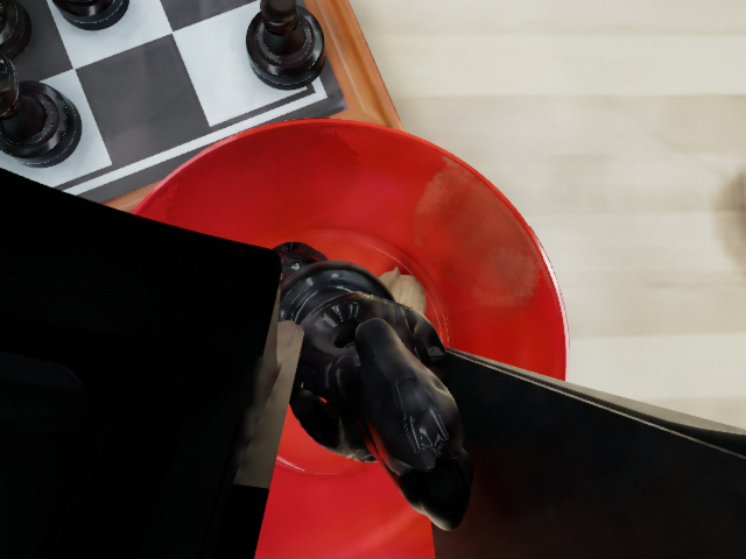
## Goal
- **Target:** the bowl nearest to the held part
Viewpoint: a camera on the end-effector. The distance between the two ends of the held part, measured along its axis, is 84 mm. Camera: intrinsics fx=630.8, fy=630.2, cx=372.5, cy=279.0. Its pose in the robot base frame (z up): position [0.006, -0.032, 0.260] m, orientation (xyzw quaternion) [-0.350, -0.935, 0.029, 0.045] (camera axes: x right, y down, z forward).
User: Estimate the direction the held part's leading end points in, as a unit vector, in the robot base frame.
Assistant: [-0.02, -0.20, -0.98]
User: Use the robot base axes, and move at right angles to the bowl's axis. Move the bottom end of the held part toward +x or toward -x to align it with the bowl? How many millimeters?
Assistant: 5.6 mm +x
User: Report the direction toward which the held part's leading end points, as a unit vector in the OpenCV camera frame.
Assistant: [-0.17, -0.08, 0.98]
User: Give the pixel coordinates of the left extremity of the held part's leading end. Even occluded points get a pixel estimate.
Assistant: (264, 328)
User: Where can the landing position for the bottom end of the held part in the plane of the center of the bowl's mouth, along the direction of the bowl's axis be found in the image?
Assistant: (332, 328)
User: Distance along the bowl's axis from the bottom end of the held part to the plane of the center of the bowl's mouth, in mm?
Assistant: Unclear from nearly end-on: roughly 27 to 46 mm. A look from the side would settle it.
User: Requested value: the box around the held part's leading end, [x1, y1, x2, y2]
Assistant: [264, 260, 397, 392]
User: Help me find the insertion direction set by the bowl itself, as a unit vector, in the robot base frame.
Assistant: [0.00, 0.00, -1.00]
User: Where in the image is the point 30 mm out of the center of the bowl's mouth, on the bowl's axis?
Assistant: (328, 359)
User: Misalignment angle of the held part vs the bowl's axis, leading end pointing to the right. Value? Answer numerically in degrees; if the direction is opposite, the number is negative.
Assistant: -6
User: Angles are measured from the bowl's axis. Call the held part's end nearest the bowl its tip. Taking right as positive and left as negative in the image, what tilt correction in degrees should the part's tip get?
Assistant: 6°
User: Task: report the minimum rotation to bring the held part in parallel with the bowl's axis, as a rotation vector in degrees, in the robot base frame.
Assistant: [11, -1, 0]
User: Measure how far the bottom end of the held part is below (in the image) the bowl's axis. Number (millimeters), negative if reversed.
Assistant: -7.5
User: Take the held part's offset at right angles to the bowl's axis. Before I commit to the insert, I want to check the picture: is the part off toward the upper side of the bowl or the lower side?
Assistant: It's off toward the upper side in the picture.
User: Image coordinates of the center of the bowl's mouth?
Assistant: (329, 355)
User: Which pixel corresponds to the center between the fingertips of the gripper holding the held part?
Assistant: (358, 355)
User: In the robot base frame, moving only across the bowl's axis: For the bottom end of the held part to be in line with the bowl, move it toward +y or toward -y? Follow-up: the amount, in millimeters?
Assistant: 5.1 mm +y
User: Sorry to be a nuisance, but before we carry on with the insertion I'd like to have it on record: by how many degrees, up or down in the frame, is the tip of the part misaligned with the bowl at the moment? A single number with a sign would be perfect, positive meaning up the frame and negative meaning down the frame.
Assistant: +10°
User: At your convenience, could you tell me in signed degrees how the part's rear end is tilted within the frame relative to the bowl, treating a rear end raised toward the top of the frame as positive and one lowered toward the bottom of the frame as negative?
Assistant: -10°
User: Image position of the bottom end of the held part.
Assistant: (332, 327)
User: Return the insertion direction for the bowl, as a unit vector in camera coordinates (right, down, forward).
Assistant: [-0.06, 0.09, 0.99]
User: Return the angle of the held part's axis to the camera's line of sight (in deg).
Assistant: 11
